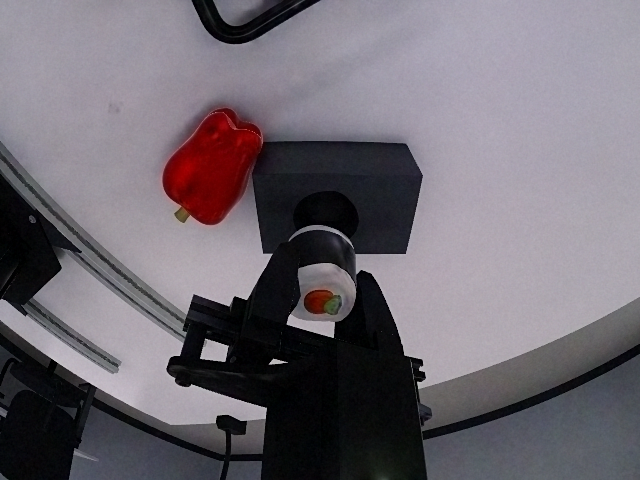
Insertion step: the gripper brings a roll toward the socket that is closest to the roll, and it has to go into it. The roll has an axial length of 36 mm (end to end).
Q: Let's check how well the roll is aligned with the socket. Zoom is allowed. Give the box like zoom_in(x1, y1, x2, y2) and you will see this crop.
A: zoom_in(250, 170, 450, 370)
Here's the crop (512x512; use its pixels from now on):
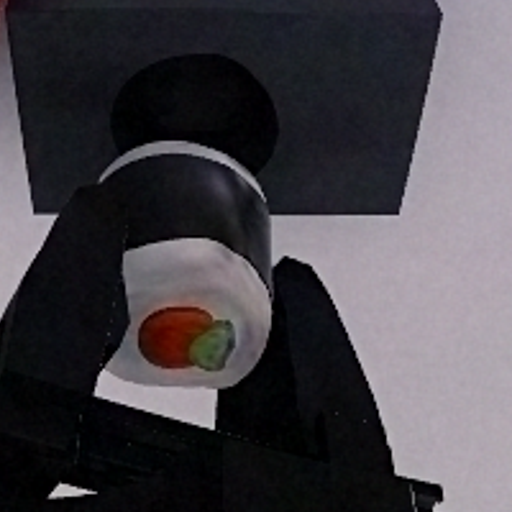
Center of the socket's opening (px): (197,127)
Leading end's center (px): (181,205)
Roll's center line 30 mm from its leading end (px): (179,327)
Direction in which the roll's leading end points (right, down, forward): [0.01, -0.65, 0.76]
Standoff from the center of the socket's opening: 26.8 mm
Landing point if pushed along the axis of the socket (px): (181,121)
